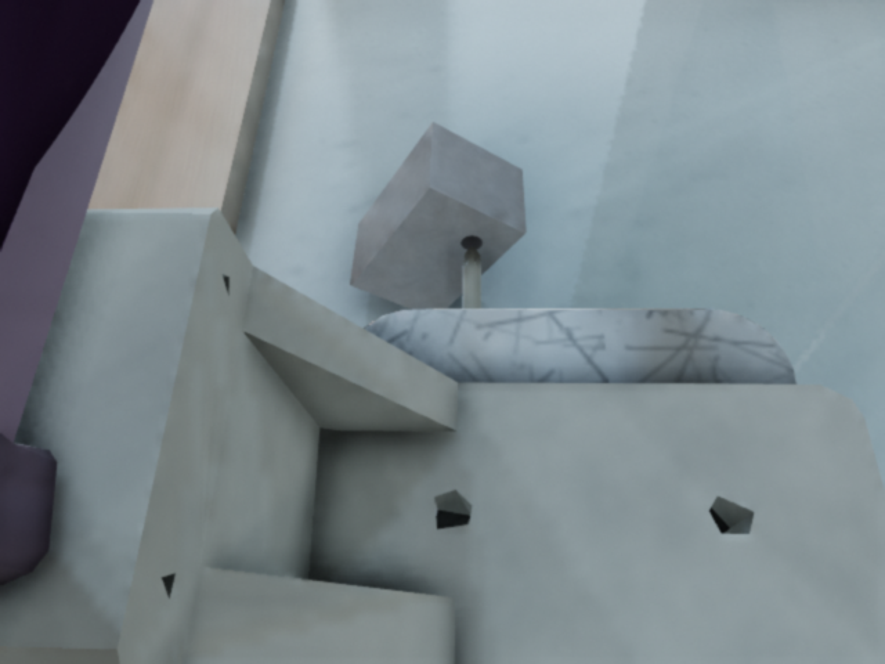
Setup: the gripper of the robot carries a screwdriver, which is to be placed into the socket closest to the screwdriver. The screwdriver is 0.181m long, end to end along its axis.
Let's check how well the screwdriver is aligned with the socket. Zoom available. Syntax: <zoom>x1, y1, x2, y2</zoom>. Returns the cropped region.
<zoom>390, 200, 530, 340</zoom>
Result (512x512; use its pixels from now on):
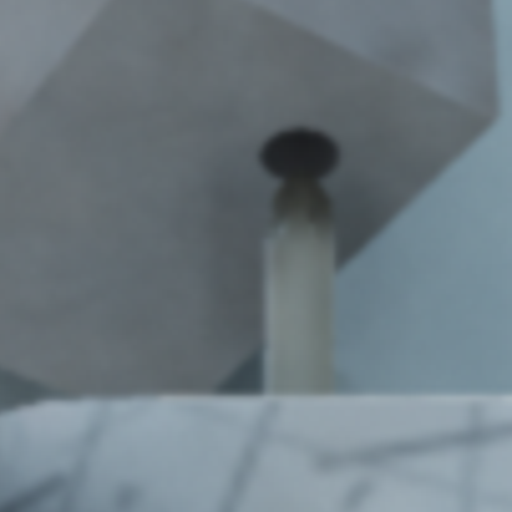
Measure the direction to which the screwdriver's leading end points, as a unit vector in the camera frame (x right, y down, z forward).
[0.03, -0.90, 0.44]
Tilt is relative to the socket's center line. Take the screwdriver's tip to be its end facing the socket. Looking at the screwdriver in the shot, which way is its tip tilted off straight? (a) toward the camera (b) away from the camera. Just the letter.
a
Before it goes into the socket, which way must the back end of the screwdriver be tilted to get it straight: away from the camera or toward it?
The back end must be tilted 9° toward the camera.
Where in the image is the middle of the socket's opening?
(299, 155)
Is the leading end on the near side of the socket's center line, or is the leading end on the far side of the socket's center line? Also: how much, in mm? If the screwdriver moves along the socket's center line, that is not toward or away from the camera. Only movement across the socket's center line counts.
Near side, 0.3 mm
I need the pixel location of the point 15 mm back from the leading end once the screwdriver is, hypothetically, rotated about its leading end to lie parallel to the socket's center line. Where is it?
(301, 320)
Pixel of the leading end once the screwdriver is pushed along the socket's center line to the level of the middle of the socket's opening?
(301, 153)
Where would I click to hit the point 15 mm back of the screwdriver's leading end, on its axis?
(300, 338)
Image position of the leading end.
(301, 173)
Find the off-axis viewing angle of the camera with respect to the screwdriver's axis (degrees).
57°
